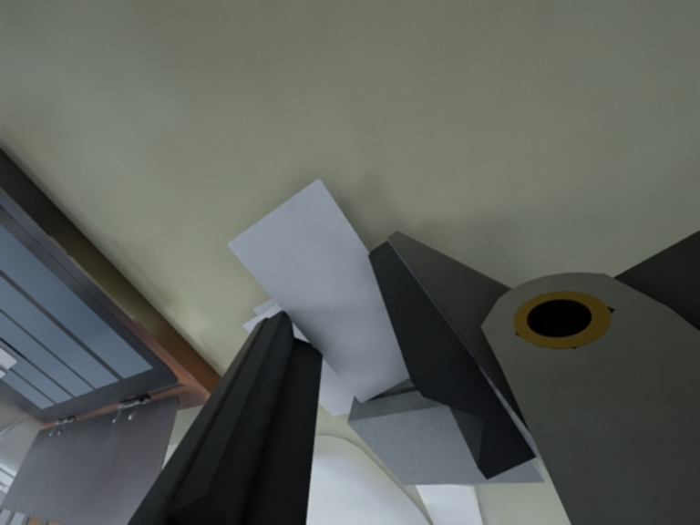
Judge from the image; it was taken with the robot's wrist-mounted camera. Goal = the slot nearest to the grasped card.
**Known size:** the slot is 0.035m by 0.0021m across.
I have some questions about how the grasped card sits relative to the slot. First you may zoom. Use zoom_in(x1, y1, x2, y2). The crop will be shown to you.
zoom_in(230, 120, 550, 440)
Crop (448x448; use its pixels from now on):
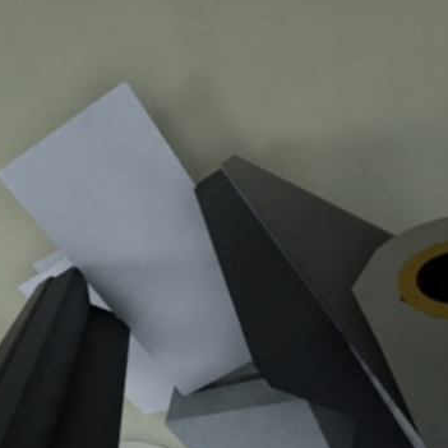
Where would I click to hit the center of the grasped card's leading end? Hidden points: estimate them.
[238, 366]
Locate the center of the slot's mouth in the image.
[247, 378]
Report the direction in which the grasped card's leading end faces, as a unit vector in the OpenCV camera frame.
[0.55, 0.79, 0.27]
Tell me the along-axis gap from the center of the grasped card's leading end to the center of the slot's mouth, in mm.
2 mm
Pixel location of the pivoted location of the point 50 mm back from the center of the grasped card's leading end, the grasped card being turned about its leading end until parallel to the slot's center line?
[125, 220]
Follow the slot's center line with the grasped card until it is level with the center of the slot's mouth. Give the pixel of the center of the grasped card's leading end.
[243, 372]
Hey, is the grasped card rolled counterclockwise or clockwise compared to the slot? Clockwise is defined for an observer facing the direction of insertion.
Counterclockwise
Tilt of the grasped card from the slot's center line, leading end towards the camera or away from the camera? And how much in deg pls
Away, 1 deg
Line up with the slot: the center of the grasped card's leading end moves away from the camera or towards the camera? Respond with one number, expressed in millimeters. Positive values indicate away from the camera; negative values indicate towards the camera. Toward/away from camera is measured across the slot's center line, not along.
-3
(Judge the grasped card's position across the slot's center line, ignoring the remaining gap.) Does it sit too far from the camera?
Yes.
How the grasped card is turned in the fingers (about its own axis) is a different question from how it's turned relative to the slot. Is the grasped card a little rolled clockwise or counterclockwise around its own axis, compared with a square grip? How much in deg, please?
Clockwise, 1 deg
